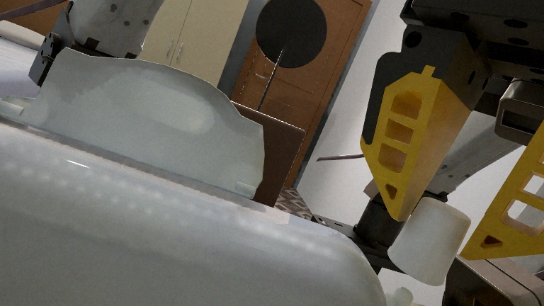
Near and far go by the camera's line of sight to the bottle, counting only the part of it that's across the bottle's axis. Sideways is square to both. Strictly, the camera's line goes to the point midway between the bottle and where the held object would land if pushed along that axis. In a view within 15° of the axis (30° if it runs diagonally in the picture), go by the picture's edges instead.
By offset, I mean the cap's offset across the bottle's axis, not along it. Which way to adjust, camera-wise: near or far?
Near.
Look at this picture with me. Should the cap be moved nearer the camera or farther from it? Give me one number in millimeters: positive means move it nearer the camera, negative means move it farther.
+8.8 mm
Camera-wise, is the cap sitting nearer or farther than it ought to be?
farther
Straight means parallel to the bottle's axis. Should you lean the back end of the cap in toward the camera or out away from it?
away
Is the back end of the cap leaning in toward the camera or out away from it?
toward
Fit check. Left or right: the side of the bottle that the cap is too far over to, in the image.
Left
